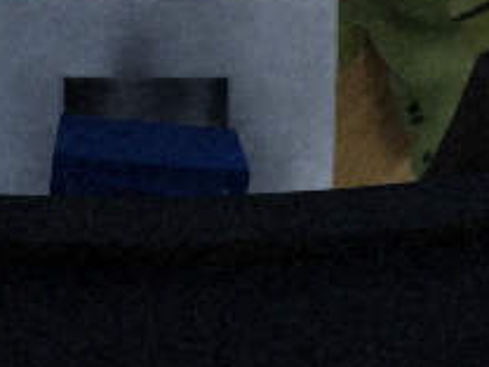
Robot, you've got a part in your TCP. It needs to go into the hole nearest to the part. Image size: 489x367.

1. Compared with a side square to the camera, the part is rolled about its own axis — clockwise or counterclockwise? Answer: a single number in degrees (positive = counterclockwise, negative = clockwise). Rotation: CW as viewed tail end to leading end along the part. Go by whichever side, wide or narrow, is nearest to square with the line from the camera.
-9
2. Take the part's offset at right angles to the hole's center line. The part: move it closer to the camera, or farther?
Closer
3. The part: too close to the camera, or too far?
Too far
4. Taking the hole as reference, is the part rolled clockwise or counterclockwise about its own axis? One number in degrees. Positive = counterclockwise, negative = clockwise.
-7
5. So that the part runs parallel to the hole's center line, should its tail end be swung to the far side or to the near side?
Near side
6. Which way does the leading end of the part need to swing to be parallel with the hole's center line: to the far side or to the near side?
Far side
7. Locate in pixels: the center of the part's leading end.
(139, 198)
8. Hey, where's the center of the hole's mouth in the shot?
(144, 158)
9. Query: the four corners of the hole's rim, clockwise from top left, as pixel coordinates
(57, 76), (231, 76), (228, 234), (59, 233)
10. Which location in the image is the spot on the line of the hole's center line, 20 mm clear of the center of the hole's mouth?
(140, 194)
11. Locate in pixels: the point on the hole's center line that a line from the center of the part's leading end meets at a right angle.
(142, 171)
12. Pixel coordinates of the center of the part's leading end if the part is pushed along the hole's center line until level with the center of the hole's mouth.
(140, 185)
